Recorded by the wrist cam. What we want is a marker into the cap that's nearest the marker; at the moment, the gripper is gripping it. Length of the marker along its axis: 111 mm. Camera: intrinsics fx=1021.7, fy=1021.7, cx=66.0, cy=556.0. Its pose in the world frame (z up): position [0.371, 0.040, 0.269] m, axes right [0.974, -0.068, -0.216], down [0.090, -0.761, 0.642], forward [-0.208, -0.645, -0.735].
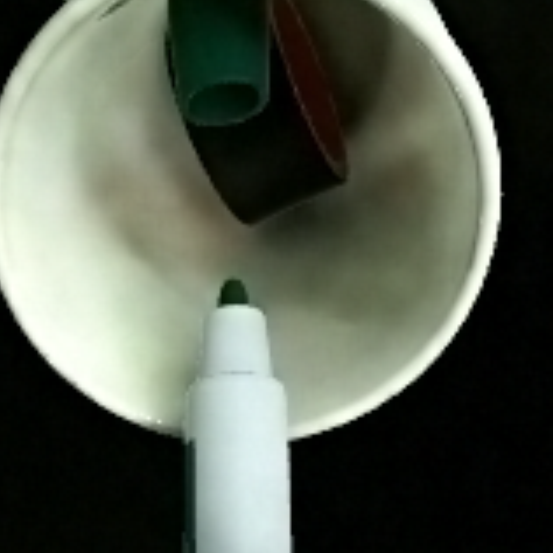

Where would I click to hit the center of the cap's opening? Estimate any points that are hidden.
[223, 103]

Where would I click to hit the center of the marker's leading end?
[232, 281]

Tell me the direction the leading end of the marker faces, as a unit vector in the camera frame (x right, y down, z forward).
[0.02, -0.98, 0.22]

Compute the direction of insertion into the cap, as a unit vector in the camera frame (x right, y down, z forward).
[-0.01, -0.99, 0.13]

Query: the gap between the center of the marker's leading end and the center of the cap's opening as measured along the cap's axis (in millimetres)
35.1 mm

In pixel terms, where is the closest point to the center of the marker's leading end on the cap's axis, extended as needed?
[229, 283]

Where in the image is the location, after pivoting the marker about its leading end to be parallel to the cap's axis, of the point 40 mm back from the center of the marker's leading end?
[239, 499]

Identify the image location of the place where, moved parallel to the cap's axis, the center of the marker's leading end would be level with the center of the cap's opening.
[227, 100]

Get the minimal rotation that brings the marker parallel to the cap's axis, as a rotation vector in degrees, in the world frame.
[5, 1, 0]

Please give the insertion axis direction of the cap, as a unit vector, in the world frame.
[-0.12, 0.67, -0.73]

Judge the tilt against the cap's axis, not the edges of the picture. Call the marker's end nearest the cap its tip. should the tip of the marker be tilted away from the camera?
no

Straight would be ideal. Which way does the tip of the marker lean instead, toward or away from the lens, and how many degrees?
Away from the lens, 5°

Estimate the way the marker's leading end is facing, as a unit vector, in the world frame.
[-0.11, 0.60, -0.79]

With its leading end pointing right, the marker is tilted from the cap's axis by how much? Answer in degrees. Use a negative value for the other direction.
+1

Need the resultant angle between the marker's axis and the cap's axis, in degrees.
5°
